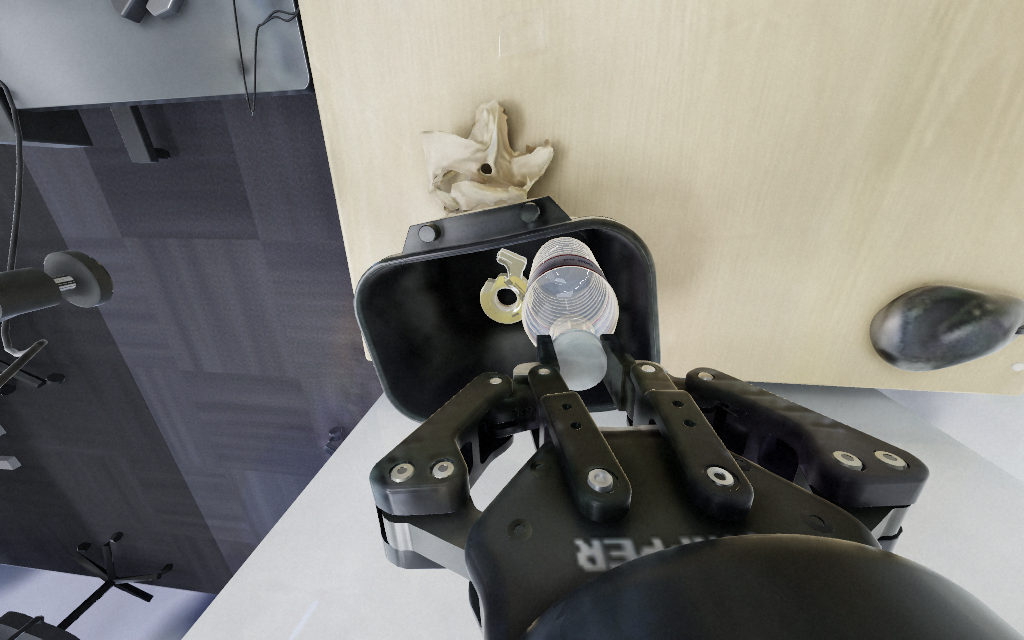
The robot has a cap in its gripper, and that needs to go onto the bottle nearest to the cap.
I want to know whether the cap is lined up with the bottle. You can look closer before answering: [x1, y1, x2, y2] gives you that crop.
[520, 310, 620, 410]
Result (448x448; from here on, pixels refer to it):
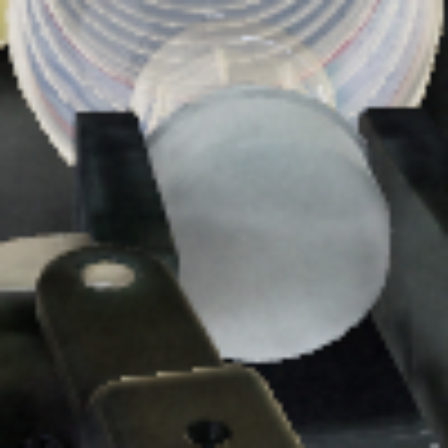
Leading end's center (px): [247, 203]
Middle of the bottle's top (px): [237, 160]
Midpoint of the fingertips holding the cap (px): [239, 187]
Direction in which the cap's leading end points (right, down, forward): [0.00, -0.36, 0.93]
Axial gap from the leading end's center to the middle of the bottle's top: 12 mm
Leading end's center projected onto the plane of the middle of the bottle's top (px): [241, 157]

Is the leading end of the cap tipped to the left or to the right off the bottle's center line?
Left
